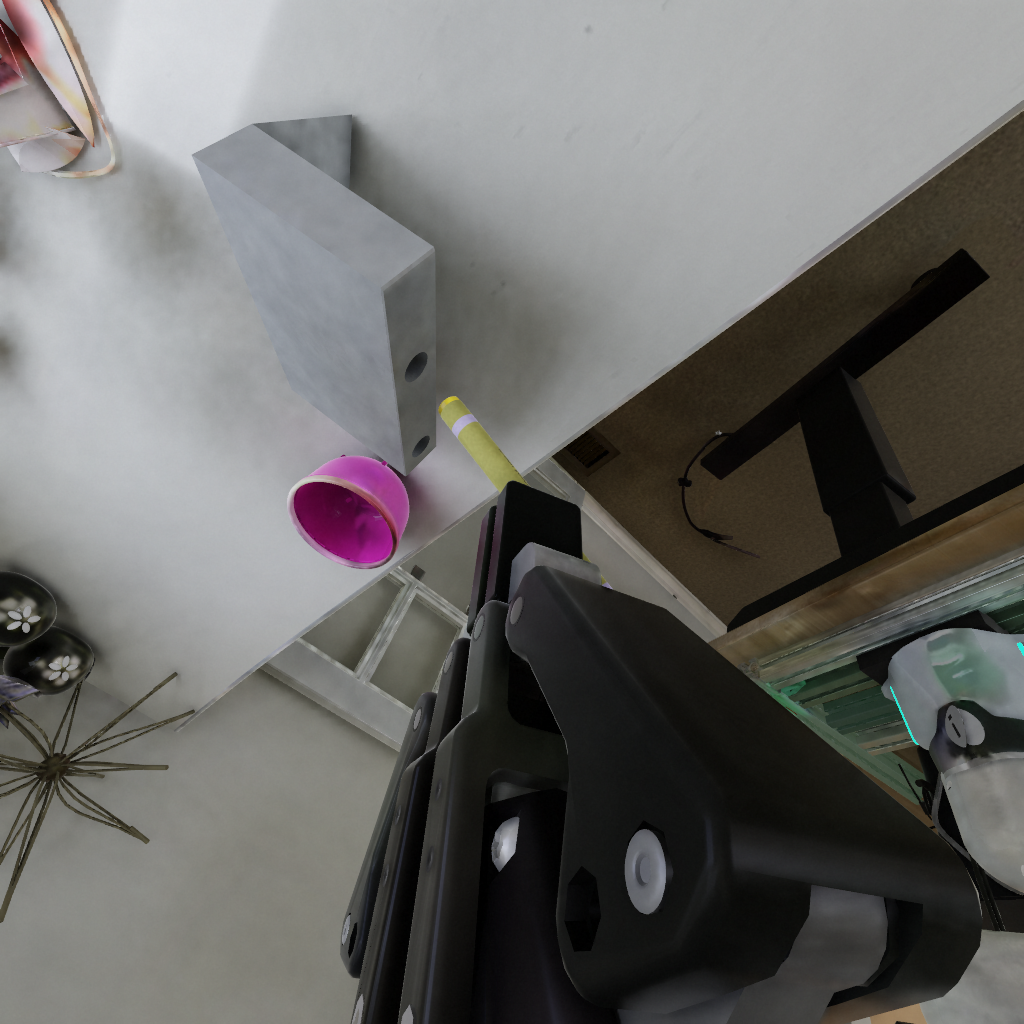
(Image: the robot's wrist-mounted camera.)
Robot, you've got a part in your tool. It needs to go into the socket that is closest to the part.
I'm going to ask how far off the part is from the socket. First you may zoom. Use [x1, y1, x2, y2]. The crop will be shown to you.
[340, 300, 530, 490]
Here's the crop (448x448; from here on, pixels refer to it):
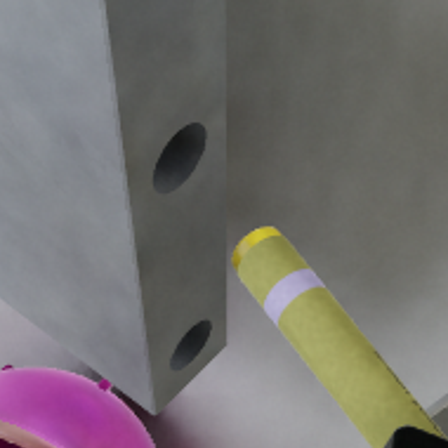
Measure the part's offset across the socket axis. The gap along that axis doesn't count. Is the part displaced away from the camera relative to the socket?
Yes
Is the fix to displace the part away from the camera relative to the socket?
No
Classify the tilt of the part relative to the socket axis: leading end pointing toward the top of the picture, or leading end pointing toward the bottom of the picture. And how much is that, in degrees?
Up, 14°
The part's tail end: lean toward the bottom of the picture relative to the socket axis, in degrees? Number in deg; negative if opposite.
+14
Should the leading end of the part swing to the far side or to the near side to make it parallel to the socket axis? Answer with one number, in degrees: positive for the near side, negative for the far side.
+10
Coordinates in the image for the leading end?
(254, 247)
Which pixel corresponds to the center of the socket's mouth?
(179, 158)
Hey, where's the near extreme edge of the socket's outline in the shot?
(164, 147)
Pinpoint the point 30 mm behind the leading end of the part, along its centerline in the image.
(391, 420)
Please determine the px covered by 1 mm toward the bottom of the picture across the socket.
7.9
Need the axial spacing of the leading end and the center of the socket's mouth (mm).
14.0 mm
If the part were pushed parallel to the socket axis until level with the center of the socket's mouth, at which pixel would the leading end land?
(170, 186)
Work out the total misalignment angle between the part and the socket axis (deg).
17°
